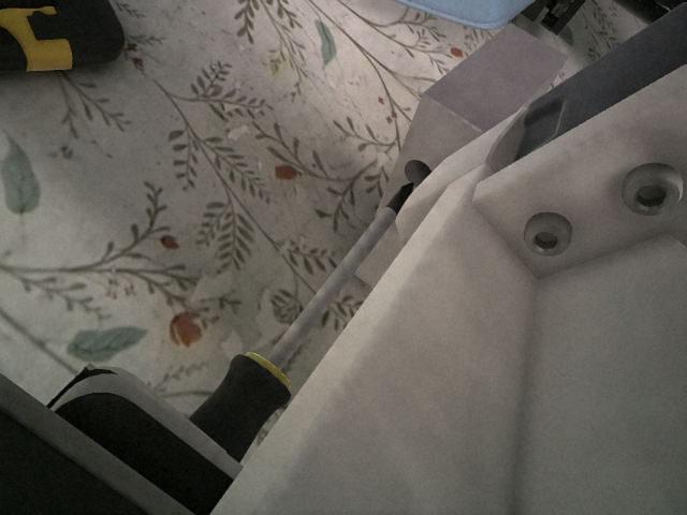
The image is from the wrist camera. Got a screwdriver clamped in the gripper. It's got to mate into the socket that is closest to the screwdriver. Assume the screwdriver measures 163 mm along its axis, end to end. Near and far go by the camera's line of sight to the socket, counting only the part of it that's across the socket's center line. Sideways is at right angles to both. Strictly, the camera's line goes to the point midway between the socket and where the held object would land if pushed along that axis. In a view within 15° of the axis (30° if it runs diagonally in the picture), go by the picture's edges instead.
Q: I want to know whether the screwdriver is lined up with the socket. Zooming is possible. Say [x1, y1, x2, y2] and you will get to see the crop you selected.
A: [340, 130, 460, 250]
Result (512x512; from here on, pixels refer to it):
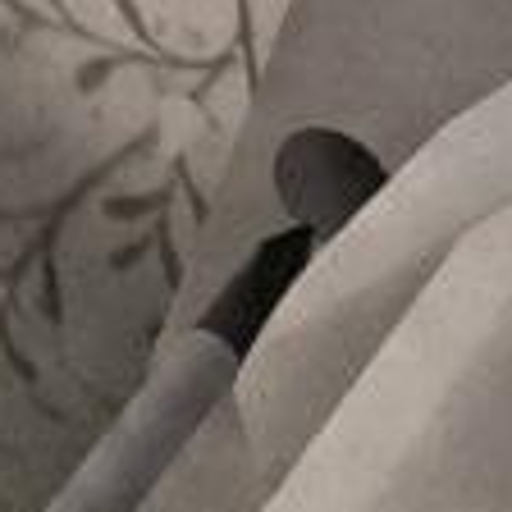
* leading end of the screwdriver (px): (308, 228)
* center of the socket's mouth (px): (333, 189)
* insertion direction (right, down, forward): [0.60, -0.59, 0.54]
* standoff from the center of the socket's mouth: 0.9 mm
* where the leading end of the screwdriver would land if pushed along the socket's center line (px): (314, 222)
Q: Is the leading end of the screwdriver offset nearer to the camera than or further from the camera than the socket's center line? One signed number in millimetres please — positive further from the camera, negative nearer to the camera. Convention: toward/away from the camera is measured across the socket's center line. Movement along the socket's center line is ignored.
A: 4.0
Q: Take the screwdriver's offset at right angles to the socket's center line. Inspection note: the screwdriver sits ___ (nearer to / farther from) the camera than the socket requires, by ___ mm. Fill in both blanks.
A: Farther from, 4.0 mm
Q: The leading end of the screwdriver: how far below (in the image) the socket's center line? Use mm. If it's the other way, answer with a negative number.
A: 0.9
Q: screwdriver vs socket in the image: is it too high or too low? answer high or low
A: low
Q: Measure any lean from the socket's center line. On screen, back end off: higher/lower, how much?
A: Lower, 7°
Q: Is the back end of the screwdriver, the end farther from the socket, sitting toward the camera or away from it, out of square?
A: Away from it
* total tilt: 10°
